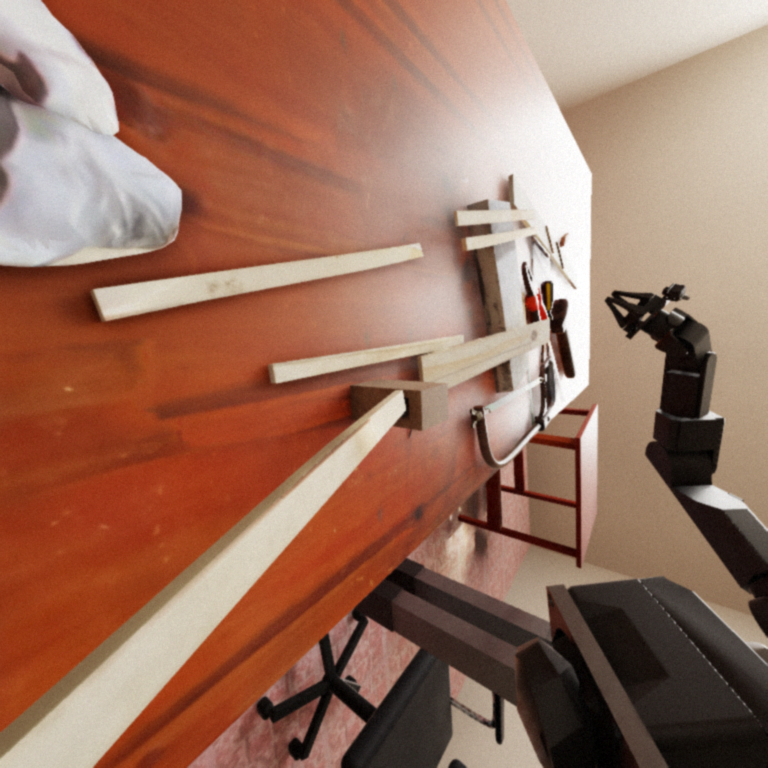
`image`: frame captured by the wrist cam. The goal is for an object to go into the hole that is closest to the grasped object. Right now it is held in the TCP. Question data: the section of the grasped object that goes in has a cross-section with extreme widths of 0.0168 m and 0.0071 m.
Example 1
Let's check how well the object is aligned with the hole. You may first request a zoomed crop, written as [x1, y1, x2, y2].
[330, 350, 430, 450]
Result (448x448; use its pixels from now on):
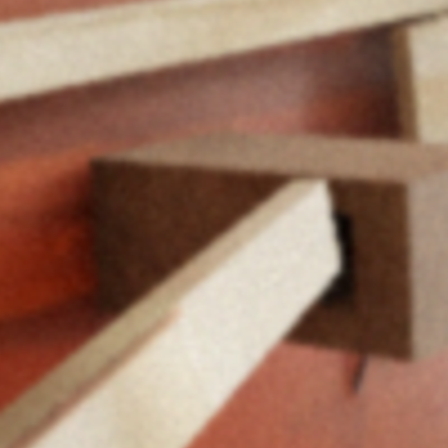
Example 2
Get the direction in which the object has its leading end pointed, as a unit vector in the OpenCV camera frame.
[0.37, -0.28, 0.89]
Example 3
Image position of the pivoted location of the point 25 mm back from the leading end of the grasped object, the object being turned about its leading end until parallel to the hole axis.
(223, 252)
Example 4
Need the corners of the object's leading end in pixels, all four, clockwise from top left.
(291, 178), (327, 176), (343, 269), (307, 270)
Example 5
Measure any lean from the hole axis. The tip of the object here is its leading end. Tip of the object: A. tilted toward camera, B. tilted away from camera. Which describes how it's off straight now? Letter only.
B
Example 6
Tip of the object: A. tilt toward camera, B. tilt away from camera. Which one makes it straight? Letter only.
A
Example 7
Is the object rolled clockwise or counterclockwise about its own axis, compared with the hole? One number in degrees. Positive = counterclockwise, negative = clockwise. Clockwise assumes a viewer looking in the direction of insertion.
3
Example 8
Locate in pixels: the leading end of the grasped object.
(317, 224)
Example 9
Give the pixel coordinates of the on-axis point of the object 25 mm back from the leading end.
(264, 276)
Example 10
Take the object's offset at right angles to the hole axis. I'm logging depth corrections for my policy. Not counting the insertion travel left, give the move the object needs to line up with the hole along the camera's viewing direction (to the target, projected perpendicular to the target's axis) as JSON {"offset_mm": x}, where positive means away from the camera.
{"offset_mm": 10.5}
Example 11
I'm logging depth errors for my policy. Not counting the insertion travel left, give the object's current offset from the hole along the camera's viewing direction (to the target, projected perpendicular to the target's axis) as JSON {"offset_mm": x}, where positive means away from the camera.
{"offset_mm": -10.5}
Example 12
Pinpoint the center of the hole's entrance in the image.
(334, 261)
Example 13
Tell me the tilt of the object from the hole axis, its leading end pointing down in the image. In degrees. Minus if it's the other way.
-13
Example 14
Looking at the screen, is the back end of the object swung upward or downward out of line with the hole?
downward
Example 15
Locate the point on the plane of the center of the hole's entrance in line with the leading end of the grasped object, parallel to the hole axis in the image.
(367, 209)
